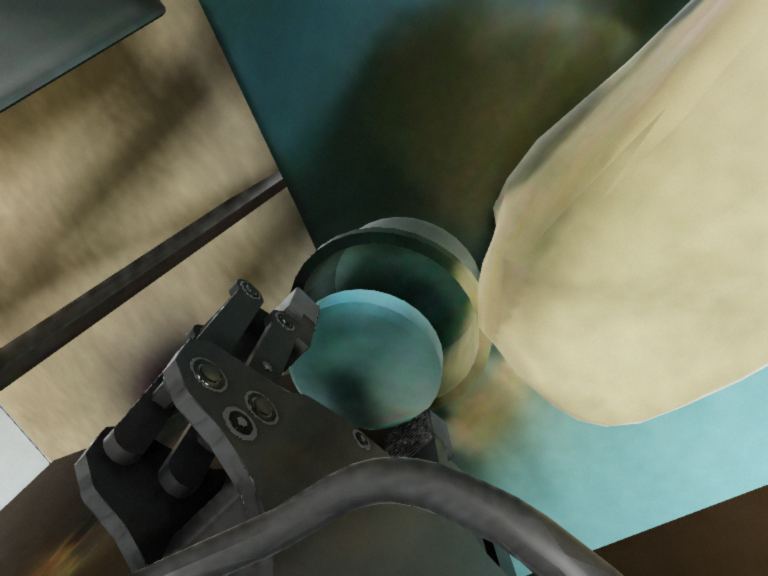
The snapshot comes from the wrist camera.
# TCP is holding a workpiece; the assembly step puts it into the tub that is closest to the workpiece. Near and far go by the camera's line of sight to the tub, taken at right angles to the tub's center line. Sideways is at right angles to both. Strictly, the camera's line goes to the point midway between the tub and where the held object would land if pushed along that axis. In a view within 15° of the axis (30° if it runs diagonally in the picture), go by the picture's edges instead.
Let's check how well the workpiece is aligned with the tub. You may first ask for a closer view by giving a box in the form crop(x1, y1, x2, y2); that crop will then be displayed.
crop(250, 110, 610, 470)
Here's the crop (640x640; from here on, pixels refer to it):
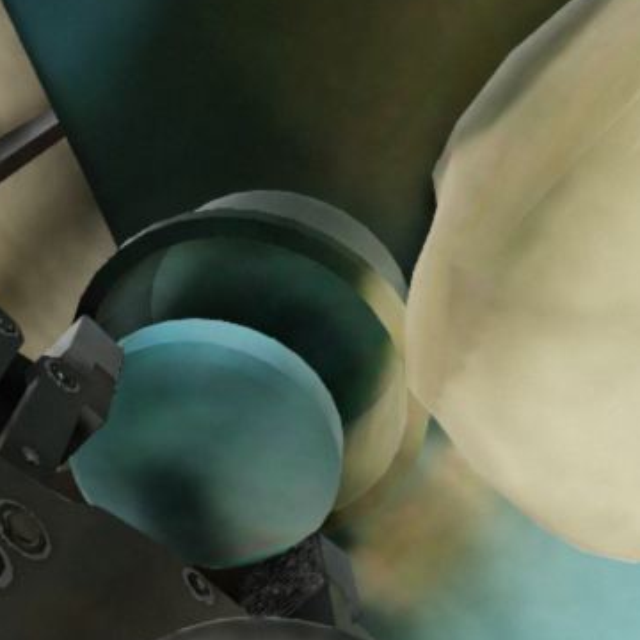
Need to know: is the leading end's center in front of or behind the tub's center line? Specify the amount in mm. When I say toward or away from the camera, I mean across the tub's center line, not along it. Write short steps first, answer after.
Leading end at (211, 429), tub at (241, 389)
Gap along the axis ≈ 28.5 mm
Pushed straight in, it lands at (253, 347)
Its miss has a component of 42.7 px toward the viewer
Scale that way ≈ 4.37 px/mm
Offset = 42.7 / 4.37 = 9.8 mm
Final answer: In front, 9.8 mm
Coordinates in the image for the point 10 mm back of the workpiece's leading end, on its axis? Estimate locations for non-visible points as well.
(199, 465)
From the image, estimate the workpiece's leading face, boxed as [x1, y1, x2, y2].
[85, 316, 340, 530]
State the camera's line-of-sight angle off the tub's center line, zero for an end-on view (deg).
35°
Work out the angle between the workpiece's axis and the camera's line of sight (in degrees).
37°
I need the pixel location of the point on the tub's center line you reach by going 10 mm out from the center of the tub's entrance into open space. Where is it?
(227, 417)
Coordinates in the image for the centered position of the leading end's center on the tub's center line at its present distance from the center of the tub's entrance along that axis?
(198, 474)
